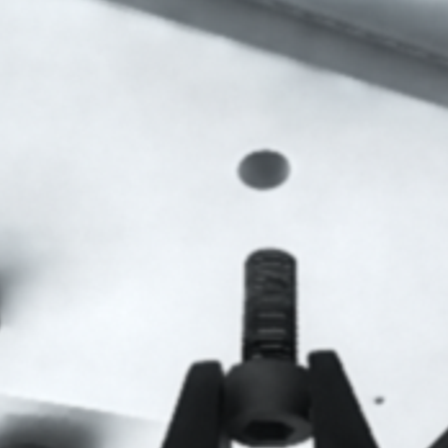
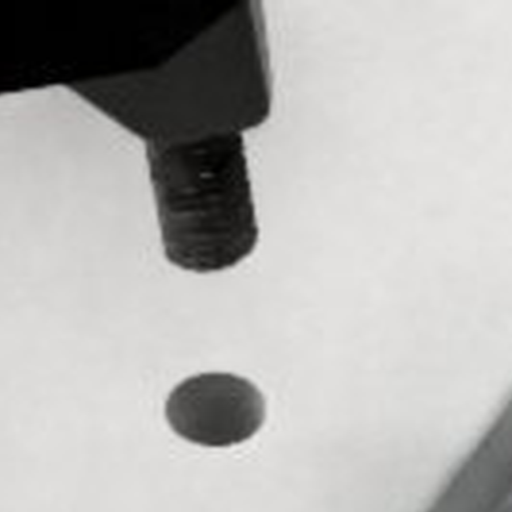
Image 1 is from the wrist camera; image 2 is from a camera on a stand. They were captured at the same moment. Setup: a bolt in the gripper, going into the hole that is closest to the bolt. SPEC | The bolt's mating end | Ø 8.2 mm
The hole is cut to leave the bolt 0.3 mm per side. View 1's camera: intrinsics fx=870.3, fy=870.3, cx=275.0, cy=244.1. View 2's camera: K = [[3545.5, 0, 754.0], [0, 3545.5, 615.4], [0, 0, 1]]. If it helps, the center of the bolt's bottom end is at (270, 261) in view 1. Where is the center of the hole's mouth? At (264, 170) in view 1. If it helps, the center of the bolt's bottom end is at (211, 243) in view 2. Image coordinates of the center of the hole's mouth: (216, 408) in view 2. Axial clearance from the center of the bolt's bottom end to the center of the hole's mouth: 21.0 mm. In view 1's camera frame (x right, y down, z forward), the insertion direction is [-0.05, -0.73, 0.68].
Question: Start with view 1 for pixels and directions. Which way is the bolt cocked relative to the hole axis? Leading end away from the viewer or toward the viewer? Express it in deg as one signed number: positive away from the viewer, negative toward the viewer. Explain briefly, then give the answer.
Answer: Leading end at (270, 261)
20 mm back along its center line: (269, 377)
If it were straight, that would be at (277, 367)
The difference has a component of 9.6 px away from the viewer
At about 4.06 px/mm, that's 9.6 / 4.06 = 2.4 mm
Its rear end leans asin(2.4 / 20) = 7° that way, so its leading end points toward the viewer
=> -7

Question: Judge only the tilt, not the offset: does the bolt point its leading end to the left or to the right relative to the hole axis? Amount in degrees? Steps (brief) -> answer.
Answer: Leading end at (270, 261)
20 mm back along its center line: (269, 377)
If it were straight, that would be at (277, 367)
The difference has a component of 9.0 px to the left
At about 7.09 px/mm, that's 9.0 / 7.09 = 1.3 mm
Its rear end leans asin(1.3 / 20) = 4° that way, so its leading end points to the right
=> 4° right
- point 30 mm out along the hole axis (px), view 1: (273, 306)
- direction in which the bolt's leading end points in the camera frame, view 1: [0.01, -0.81, 0.59]
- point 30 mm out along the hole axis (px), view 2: (208, 166)
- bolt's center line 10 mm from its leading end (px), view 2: (195, 153)
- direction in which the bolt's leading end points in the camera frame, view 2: [0.02, 0.69, 0.72]
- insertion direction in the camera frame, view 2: [-0.09, 0.64, 0.76]
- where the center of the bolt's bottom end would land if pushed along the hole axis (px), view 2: (216, 409)
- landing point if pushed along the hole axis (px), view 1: (265, 170)

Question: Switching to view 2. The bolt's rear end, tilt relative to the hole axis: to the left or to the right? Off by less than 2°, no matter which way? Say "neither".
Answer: left
